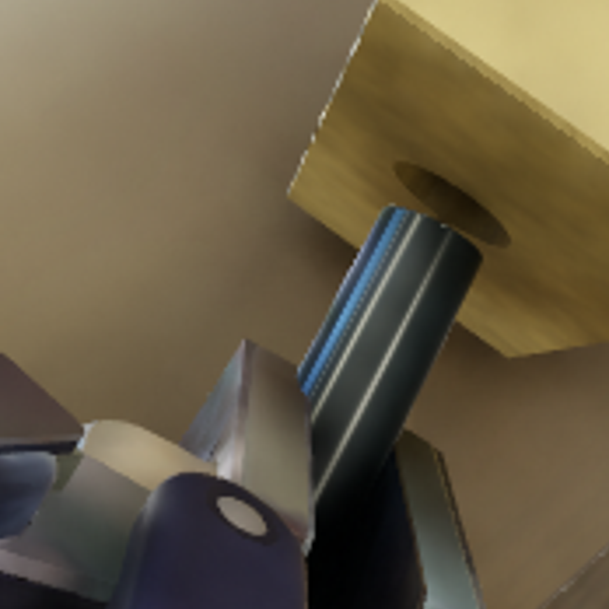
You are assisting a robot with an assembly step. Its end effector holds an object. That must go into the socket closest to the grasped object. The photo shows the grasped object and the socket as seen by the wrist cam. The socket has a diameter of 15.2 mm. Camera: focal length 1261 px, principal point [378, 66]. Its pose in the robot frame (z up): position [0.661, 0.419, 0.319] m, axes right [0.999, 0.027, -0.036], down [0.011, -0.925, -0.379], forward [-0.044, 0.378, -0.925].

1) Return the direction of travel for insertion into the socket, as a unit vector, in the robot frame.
[0.55, 0.84, 0.00]
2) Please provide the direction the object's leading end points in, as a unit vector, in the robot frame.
[0.43, 0.90, -0.02]
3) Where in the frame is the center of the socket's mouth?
[451, 204]
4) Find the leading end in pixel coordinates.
[433, 233]
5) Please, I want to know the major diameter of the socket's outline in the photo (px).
143 px
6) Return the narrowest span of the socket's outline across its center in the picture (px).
34 px
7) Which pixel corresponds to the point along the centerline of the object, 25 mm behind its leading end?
[323, 452]
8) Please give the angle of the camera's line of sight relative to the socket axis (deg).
76.1°
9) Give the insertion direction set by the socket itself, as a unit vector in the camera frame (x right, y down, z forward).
[0.57, -0.77, 0.29]
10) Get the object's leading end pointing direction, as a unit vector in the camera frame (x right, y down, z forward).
[0.45, -0.83, 0.34]
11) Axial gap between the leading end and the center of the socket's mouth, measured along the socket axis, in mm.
4 mm
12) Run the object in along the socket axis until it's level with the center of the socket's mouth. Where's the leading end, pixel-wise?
[452, 205]
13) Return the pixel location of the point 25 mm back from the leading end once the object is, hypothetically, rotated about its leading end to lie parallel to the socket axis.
[294, 435]
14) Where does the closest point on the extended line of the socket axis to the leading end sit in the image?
[432, 232]
